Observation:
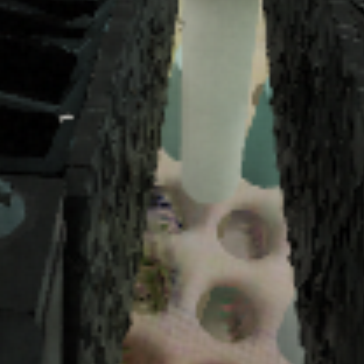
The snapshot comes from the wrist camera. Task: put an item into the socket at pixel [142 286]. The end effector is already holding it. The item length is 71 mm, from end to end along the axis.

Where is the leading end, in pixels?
[209, 178]
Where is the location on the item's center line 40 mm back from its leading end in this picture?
[220, 8]
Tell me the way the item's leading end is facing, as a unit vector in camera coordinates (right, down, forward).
[-0.02, 0.65, 0.76]
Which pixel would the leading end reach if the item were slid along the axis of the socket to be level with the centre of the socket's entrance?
[180, 270]
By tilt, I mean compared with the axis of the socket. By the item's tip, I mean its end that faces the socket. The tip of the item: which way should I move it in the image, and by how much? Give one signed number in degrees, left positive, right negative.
7°
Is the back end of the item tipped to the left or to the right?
left
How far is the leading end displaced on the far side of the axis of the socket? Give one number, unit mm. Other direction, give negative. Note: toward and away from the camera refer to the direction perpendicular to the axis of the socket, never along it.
+4.4
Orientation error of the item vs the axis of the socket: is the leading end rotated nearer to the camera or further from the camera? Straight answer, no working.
further
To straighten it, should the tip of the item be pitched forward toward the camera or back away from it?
The tip should be pitched forward toward the camera.
